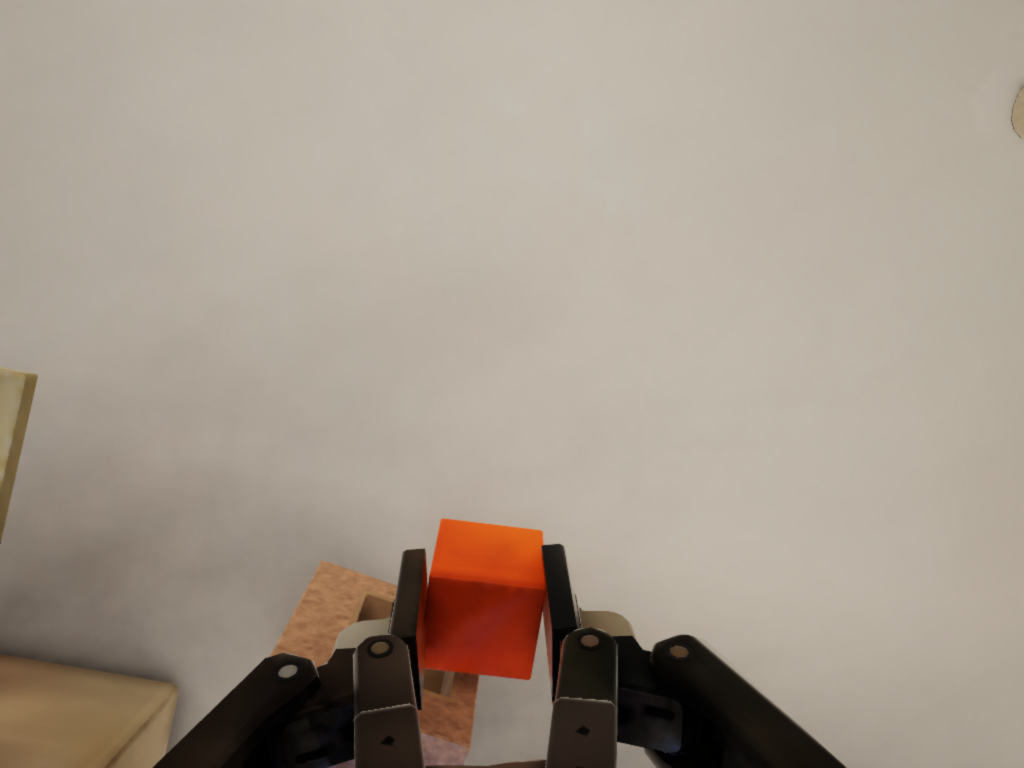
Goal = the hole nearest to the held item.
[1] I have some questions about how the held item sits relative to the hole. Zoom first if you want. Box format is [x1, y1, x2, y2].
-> [240, 418, 590, 768]
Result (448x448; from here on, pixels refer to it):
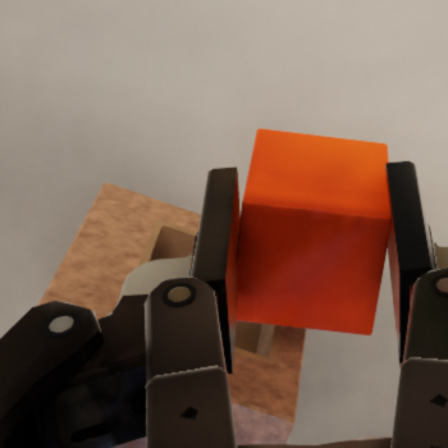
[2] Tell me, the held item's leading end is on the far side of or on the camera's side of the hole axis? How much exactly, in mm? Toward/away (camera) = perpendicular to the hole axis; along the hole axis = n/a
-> 5.0 mm to the camera's side
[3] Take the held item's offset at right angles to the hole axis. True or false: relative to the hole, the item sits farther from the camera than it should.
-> False
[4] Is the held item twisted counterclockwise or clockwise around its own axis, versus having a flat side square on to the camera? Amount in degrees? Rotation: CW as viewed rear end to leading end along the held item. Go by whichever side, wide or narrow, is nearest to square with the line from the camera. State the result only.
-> 2.4° counterclockwise
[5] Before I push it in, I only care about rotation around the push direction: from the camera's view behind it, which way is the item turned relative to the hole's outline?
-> Counterclockwise
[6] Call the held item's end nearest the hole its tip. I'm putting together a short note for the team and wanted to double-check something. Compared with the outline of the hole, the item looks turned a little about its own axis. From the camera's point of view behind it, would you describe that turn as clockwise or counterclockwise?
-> Counterclockwise
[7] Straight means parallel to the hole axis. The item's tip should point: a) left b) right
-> a
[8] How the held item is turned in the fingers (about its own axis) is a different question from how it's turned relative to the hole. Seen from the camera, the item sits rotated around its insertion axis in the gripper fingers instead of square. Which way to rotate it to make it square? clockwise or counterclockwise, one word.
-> counterclockwise
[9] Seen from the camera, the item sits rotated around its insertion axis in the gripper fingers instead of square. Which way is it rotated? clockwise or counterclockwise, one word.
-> clockwise
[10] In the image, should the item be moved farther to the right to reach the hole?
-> No
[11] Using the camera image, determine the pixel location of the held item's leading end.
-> (304, 283)
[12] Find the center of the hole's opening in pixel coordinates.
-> (212, 287)
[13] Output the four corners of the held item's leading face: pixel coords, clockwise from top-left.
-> (244, 235), (369, 250), (372, 338), (228, 321)
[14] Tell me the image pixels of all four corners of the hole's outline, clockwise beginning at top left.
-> (162, 224), (285, 266), (269, 358), (127, 311)
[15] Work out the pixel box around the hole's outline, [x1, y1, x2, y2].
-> [127, 224, 285, 358]
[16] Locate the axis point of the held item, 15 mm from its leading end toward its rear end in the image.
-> (312, 225)
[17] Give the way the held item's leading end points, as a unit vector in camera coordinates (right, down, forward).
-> [-0.13, 0.94, 0.32]
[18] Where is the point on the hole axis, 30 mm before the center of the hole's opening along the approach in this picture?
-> (253, 181)
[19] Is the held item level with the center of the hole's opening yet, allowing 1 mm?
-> no
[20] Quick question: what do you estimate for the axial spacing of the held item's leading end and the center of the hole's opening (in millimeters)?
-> 14.3
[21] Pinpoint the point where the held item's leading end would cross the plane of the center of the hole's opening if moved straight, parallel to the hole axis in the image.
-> (283, 332)
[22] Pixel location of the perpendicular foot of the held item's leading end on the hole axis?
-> (231, 238)
